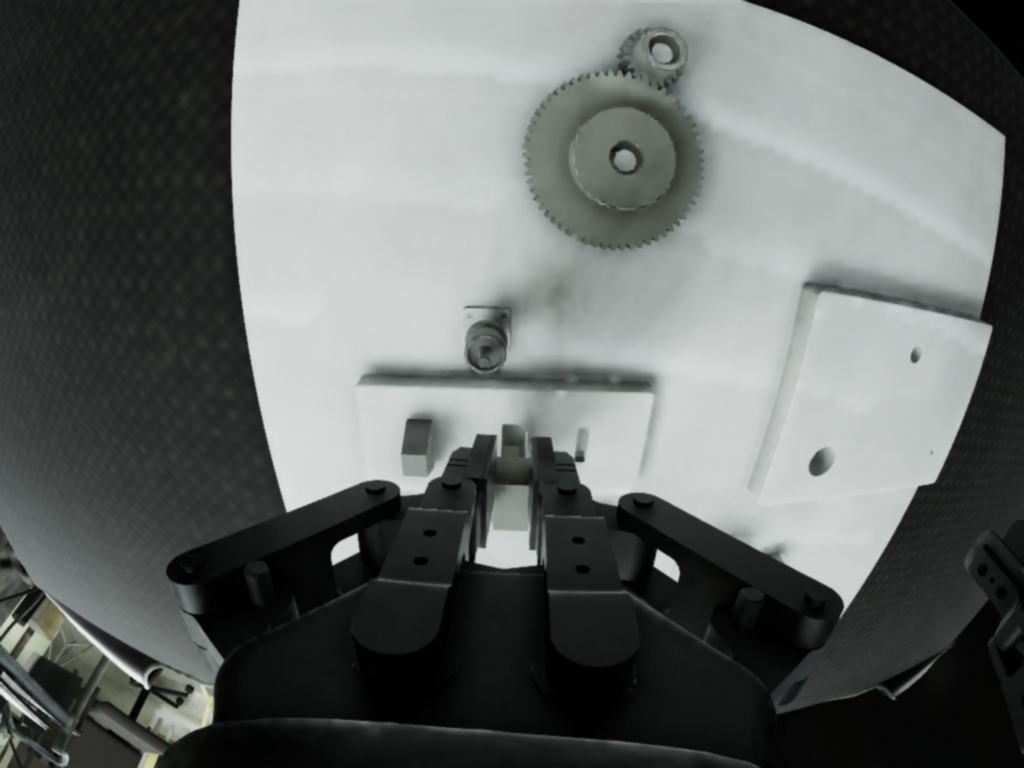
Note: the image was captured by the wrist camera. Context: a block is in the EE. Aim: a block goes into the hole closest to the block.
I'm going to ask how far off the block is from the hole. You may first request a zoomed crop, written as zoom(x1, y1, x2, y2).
zoom(420, 400, 560, 540)
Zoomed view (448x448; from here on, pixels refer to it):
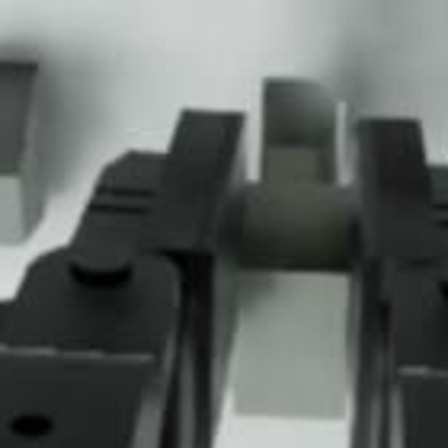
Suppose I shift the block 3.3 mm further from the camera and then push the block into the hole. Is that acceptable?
Not yet. That move goes the wrong way. Swing the block's back end 3° to the right, pivoting on its leading end. Shift the block 3.3 mm nearer to the camera. Then slide it straight in.
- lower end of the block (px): (299, 205)
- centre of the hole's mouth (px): (302, 144)
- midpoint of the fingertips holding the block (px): (295, 227)
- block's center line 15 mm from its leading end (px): (295, 283)
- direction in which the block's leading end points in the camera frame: [0.04, -0.44, 0.90]
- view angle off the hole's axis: 32°
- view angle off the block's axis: 36°
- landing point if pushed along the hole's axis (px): (298, 166)
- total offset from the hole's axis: 3.4 mm
